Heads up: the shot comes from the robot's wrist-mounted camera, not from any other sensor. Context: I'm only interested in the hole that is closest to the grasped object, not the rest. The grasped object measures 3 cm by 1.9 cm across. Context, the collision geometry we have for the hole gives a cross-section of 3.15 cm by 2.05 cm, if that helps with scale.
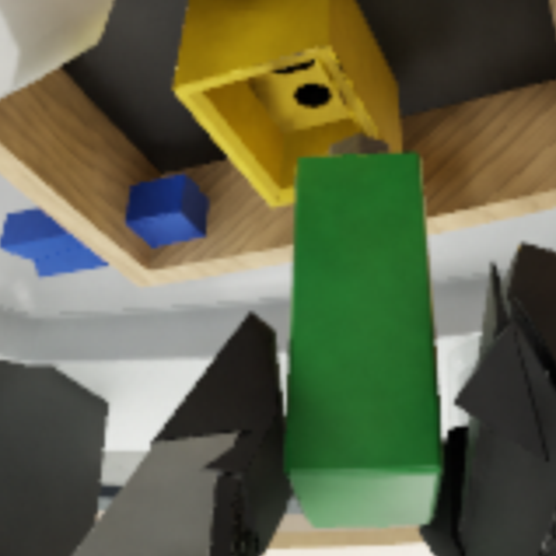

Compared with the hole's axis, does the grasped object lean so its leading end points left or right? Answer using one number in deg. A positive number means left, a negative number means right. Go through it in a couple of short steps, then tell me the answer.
Leading end at (361, 173)
50 mm back along its center line: (366, 461)
If it were straight, that would be at (368, 467)
The difference has a component of 3.4 px left
At about 7.32 px/mm, that's 3.4 / 7.32 = 0.5 mm
Its rear end leans asin(0.5 / 50) = 1° that way, so its leading end points right
=> -1
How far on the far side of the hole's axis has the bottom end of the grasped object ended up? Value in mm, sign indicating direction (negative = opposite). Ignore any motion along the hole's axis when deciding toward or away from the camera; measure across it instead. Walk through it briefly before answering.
Leading end at (361, 173), hole at (296, 138)
Gap along the axis ≈ 5.0 mm
Pushed straight in, it lands at (360, 149)
Its miss has a component of 11.7 px away from the camera
Scale that way ≈ 3.47 px/mm
Offset = 11.7 / 3.47 = 3.4 mm
=> +3.4
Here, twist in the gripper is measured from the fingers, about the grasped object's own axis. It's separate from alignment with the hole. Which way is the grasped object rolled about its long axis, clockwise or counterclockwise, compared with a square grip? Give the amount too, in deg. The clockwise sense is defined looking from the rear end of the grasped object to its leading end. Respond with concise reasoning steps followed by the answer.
Across its leading end, its midline runs from (331, 175) to (390, 172)
Square in the fingers, that would run from (331, 174) to (390, 173)
So it's rolled about 2° counterclockwise
=> 2 degrees counterclockwise
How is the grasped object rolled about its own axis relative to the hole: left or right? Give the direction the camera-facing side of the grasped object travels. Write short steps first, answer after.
Across its leading end, its midline runs from (331, 175) to (390, 172)
Matched to the hole, that would run from (333, 180) to (389, 167)
So it's rolled about 17° right
=> right
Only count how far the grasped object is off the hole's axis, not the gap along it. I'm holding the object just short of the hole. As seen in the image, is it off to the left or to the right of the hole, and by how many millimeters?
To the right, 11.0 mm
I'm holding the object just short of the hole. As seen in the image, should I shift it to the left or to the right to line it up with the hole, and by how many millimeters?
To the left, 11.0 mm
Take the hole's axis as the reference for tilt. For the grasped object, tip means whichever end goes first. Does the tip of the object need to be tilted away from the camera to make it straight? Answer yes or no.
no
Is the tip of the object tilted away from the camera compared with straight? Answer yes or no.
yes
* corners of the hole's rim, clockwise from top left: (191, 95), (320, 59), (388, 175), (277, 200)
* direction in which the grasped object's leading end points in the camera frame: [0.01, -0.72, 0.69]
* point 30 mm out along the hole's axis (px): (291, 299)
